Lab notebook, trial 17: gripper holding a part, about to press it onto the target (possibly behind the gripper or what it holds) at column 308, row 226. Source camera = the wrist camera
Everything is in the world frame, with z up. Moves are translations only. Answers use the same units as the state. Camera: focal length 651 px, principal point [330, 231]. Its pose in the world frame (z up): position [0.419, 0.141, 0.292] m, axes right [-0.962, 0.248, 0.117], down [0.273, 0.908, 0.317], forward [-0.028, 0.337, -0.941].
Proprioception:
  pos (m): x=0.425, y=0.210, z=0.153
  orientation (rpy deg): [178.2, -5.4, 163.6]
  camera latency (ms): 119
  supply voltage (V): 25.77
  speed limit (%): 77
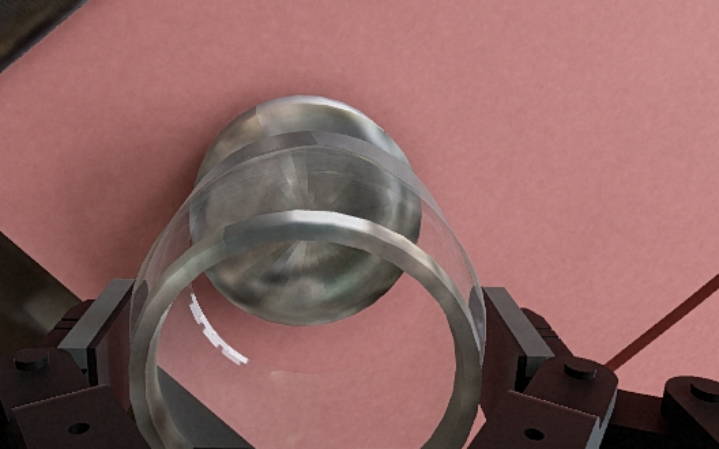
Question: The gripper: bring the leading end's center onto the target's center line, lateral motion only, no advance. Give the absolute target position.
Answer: x=0.423, y=0.203, z=0.153

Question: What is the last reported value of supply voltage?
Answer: 25.77 V

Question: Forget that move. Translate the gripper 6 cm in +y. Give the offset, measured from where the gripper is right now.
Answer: x=0.000, y=0.060, z=0.000
